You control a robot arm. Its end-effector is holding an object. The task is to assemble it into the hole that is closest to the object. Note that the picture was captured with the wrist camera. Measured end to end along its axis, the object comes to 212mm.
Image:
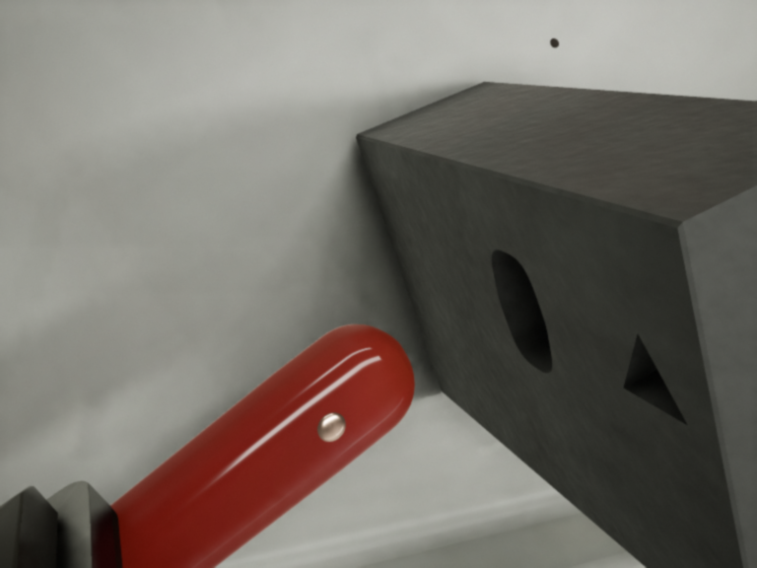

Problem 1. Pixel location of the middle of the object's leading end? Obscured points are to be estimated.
(401, 348)
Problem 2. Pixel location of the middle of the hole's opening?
(521, 312)
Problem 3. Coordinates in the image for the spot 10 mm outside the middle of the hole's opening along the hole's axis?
(467, 338)
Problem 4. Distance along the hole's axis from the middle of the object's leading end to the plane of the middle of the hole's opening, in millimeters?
18.9 mm
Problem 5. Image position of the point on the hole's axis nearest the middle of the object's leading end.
(417, 363)
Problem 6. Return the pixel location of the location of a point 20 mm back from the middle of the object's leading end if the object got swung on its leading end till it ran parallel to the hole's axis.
(287, 404)
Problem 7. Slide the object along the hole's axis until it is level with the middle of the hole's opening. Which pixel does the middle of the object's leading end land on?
(501, 299)
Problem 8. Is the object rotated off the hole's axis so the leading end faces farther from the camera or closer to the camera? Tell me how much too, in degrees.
1° farther
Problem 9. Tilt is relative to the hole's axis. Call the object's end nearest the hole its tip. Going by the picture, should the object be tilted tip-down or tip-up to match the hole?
tip-down
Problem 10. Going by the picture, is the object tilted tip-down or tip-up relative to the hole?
tip-up
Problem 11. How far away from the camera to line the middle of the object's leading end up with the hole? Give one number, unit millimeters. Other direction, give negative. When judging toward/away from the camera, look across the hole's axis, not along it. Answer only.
-5.2
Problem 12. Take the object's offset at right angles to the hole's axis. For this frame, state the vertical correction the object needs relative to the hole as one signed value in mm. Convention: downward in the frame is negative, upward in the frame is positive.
-3.2 mm
